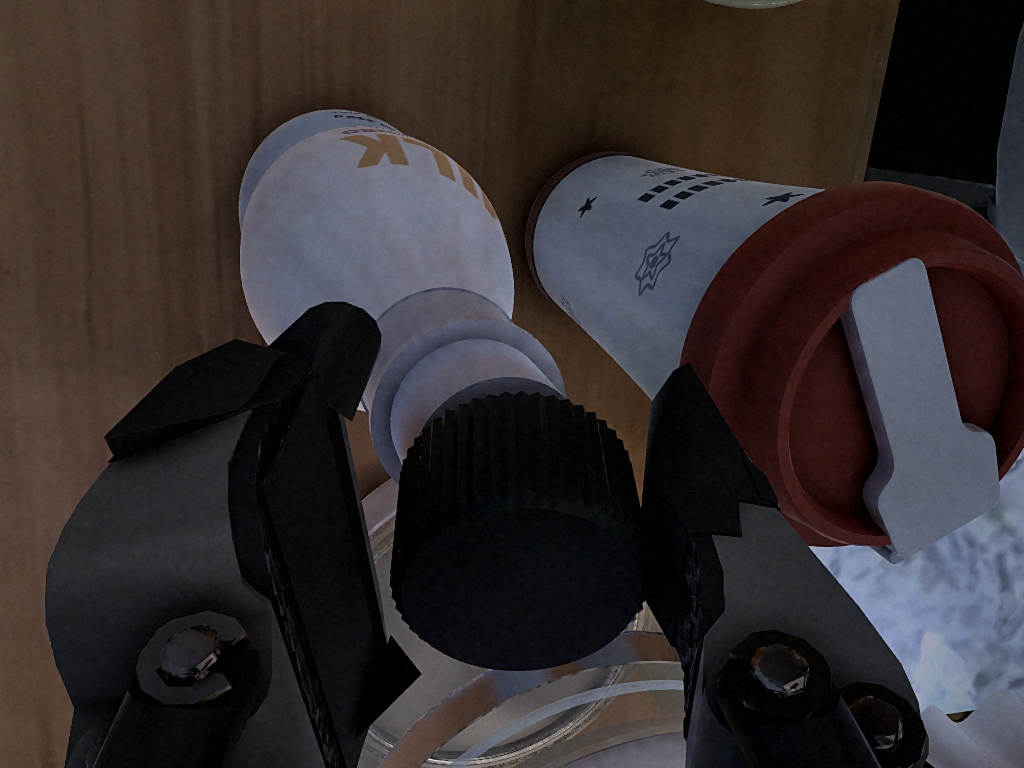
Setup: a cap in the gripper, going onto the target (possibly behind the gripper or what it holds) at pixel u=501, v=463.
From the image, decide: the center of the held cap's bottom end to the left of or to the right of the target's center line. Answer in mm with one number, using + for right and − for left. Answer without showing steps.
0
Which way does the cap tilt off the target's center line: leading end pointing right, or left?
right
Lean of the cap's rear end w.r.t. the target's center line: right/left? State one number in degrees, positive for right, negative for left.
-14
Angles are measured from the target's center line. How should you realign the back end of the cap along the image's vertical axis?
Tilt it up
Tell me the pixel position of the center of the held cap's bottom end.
(516, 484)
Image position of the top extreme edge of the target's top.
(500, 376)
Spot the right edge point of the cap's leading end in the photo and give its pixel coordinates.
(631, 488)
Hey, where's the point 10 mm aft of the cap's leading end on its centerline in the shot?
(519, 537)
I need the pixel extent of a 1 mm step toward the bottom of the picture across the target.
6.4
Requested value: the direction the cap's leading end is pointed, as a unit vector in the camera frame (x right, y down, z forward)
[-0.03, -0.59, 0.81]
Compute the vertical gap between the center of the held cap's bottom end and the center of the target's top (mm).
7 mm
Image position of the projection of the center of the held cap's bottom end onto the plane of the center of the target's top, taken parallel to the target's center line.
(502, 462)
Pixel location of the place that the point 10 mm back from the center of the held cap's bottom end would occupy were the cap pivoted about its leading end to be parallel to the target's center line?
(538, 519)
